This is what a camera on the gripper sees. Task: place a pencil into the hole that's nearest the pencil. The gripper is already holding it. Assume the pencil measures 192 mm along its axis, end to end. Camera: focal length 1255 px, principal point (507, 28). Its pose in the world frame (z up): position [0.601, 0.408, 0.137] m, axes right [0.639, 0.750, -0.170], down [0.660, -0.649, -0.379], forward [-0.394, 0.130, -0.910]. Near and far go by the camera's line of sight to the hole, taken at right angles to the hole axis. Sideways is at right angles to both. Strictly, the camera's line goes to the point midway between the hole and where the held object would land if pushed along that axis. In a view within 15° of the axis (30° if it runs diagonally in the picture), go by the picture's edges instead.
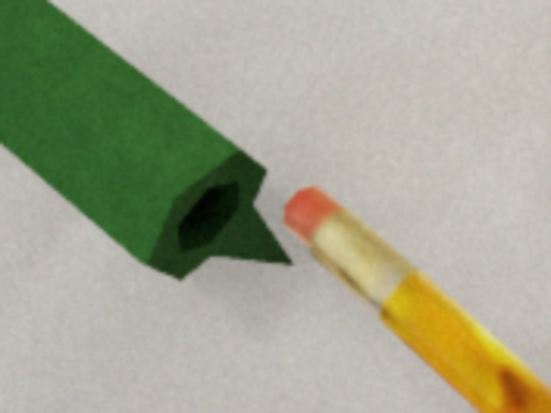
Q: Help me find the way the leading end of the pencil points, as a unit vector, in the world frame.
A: [-0.99, -0.14, 0.06]

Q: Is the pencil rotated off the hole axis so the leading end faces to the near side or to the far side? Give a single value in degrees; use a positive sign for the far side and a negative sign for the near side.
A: -3

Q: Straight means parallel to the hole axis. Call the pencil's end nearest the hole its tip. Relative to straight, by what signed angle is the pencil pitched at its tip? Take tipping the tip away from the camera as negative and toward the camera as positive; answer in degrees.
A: +3°

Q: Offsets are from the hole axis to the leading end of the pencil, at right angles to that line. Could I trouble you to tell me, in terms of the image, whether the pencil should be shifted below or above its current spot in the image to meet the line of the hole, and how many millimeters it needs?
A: Below, 8 mm

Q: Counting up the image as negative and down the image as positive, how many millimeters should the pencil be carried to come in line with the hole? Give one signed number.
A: +8 mm

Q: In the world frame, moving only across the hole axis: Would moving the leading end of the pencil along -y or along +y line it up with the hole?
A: -y

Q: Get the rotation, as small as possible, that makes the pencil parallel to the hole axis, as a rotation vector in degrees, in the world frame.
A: [1, -3, 4]

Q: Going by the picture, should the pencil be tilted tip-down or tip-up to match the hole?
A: tip-down

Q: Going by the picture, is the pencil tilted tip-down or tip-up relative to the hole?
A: tip-up
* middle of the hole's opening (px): (209, 216)
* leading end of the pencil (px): (295, 200)
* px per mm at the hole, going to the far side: 3.4

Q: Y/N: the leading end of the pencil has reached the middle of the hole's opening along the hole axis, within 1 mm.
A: no
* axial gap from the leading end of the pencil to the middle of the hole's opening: 8 mm
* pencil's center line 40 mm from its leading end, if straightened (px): (537, 387)
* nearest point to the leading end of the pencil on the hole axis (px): (254, 252)
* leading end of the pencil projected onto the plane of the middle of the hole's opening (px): (251, 165)
